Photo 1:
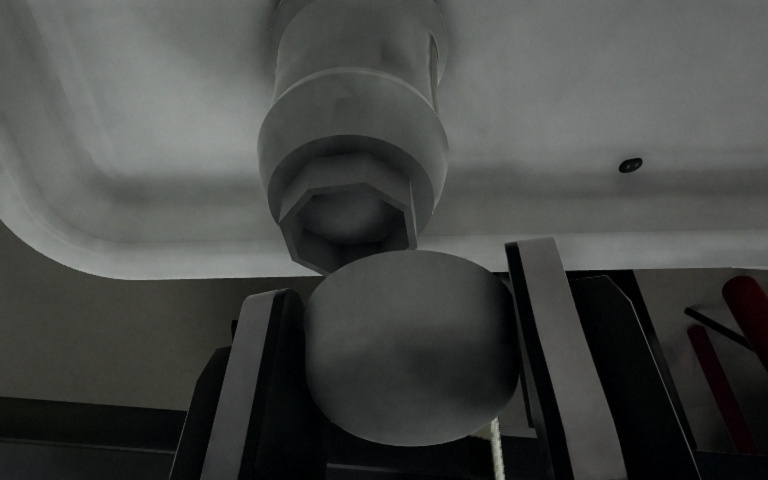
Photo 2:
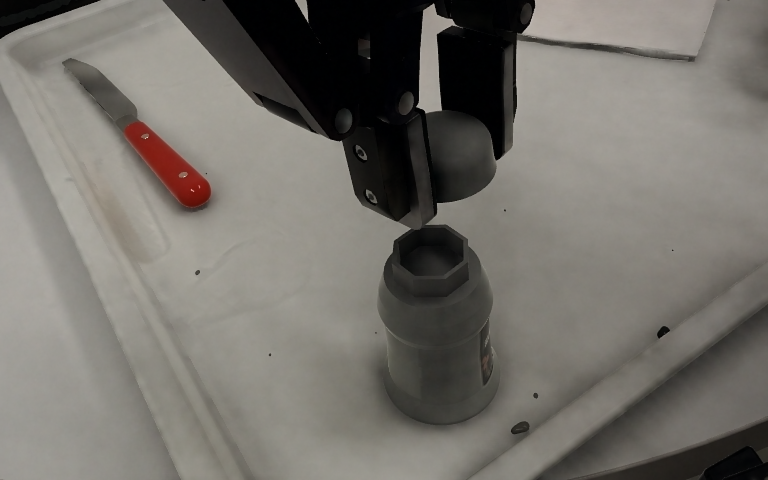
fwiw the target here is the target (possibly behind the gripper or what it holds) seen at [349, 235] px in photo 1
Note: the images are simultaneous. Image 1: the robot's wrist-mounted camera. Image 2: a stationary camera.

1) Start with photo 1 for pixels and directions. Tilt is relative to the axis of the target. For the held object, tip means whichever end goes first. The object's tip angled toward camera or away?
away
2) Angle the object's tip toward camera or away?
toward
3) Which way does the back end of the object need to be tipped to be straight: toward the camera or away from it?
The back end needs to be tipped away from the camera.
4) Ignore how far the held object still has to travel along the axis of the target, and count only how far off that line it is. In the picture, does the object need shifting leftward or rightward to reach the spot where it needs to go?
It needs shifting leftward.
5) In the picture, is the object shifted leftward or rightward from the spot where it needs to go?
It's shifted rightward.
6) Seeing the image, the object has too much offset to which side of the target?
The right
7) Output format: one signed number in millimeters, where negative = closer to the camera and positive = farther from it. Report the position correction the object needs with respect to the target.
5
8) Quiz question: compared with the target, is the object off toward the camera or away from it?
Toward it
